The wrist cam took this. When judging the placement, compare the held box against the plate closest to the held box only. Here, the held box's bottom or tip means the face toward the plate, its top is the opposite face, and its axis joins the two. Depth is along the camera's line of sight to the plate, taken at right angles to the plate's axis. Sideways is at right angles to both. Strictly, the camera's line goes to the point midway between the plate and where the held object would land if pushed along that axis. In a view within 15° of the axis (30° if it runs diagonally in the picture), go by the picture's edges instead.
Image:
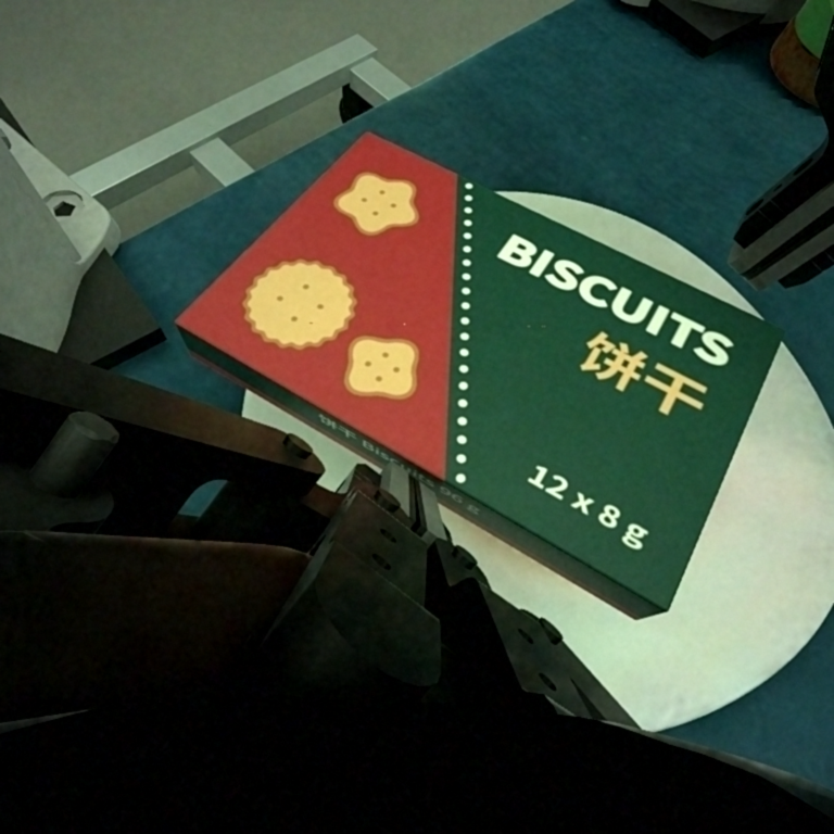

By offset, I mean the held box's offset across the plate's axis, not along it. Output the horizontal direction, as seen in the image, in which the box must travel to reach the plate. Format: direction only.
right
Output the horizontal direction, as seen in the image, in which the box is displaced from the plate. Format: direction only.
left
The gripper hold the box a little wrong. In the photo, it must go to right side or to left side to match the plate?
Right side
